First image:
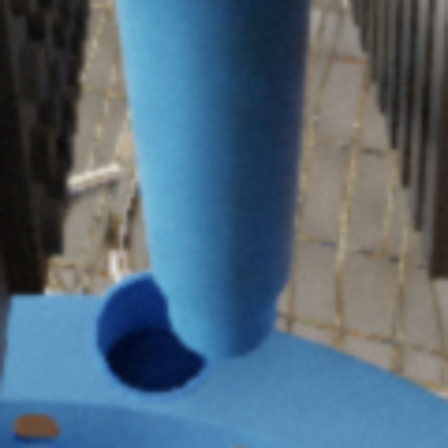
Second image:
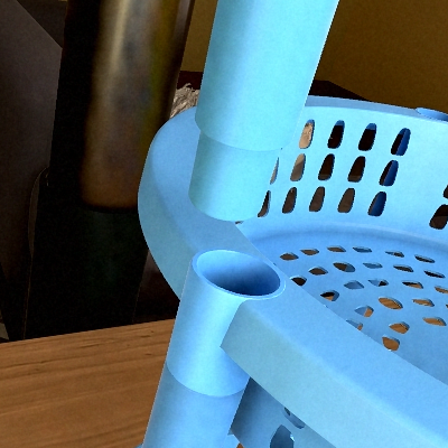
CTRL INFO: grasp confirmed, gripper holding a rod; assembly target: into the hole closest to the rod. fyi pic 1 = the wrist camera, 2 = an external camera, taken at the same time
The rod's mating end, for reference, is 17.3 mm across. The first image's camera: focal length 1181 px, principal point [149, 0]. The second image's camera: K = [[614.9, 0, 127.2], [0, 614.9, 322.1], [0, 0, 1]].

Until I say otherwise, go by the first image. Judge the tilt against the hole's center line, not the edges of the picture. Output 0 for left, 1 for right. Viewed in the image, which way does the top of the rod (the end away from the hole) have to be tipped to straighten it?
1
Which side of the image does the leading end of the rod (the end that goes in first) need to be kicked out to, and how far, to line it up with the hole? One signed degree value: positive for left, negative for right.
6°
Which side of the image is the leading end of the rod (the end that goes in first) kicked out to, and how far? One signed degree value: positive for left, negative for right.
-6°
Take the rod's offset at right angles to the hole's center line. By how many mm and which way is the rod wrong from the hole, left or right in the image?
10.2 mm right
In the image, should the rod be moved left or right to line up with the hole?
Left
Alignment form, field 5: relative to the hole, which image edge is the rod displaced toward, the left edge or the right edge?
Right edge
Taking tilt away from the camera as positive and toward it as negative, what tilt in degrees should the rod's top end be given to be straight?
-6°
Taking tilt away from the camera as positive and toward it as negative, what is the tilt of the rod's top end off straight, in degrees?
+6°
